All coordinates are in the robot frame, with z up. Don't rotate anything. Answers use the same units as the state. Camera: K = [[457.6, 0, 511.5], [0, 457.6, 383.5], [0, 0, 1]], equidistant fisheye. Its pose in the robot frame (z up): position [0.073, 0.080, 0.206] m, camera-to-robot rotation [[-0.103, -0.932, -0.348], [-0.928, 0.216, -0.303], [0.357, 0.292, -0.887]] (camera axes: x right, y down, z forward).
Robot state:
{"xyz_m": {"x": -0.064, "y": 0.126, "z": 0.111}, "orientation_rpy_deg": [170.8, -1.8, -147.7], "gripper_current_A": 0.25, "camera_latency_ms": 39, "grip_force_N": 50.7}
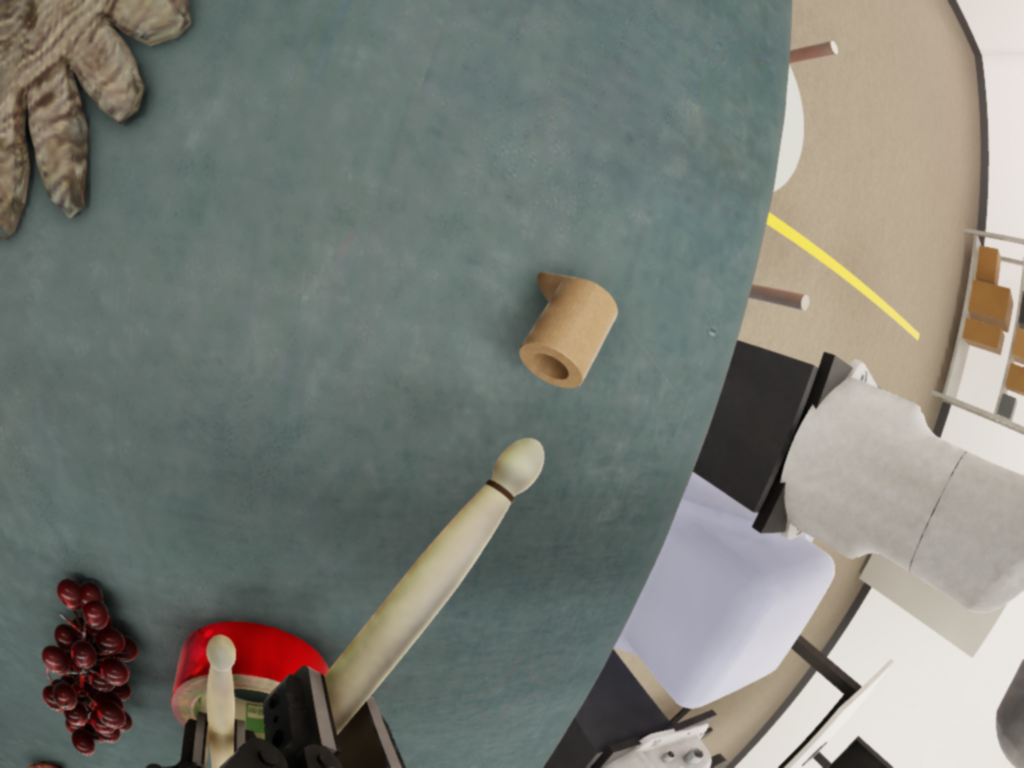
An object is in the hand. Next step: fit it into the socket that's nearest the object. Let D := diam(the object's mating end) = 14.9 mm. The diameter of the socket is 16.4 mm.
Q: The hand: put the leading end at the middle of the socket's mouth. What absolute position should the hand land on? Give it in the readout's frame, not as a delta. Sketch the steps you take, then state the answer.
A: Now at {"x": -0.064, "y": 0.126, "z": 0.111}
Move by {"x": 0.017, "y": -0.019, "z": -0.026}
x: -0.064 + 0.017 = -0.047
y: 0.126 - 0.019 = 0.107
z: 0.111 - 0.026 = 0.085
Final answer: {"x": -0.047, "y": 0.107, "z": 0.085}
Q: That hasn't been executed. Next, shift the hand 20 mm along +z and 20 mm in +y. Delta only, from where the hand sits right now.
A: {"x": 0.000, "y": 0.020, "z": 0.020}
